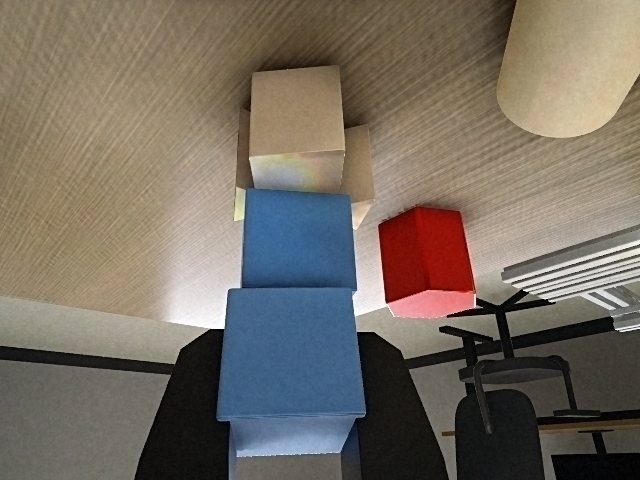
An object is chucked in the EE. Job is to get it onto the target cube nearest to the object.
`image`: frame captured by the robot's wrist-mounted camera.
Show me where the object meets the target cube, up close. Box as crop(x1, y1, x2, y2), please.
crop(210, 240, 450, 480)
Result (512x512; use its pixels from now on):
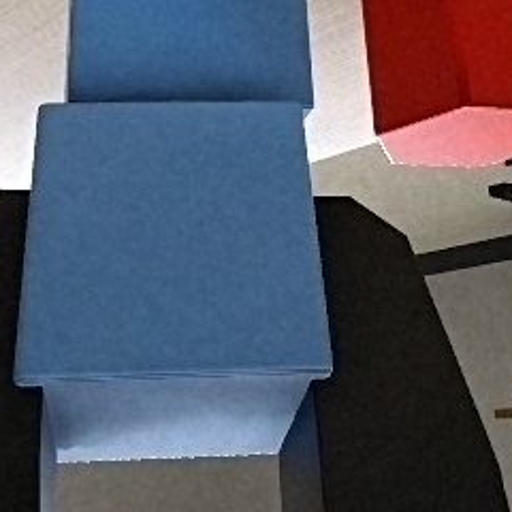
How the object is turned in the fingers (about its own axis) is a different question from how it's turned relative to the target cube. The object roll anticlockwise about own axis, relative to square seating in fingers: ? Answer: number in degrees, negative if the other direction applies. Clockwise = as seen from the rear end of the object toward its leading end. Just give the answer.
1
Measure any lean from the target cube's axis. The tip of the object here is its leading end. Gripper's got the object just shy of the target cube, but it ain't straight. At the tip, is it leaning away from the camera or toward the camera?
Away
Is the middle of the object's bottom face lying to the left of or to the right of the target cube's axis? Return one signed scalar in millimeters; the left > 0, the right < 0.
1
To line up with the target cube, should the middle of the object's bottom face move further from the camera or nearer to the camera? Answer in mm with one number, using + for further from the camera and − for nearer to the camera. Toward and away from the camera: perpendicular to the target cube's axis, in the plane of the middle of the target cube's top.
7
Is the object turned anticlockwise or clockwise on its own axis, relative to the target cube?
anticlockwise
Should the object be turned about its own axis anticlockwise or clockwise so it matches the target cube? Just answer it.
clockwise
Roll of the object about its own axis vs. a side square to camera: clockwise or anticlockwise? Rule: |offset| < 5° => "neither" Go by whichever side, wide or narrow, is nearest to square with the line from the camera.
neither
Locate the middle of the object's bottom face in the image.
x=169, y=164
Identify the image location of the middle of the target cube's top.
x=178, y=141
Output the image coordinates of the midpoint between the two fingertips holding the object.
x=170, y=237
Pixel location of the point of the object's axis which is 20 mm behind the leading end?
x=171, y=320
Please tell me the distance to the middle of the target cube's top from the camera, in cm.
13.0 cm
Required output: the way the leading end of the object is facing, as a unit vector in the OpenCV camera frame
[-0.05, -0.77, 0.64]
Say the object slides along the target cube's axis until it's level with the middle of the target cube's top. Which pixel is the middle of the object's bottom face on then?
x=169, y=125
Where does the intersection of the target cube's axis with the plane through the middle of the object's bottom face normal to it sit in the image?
x=178, y=179
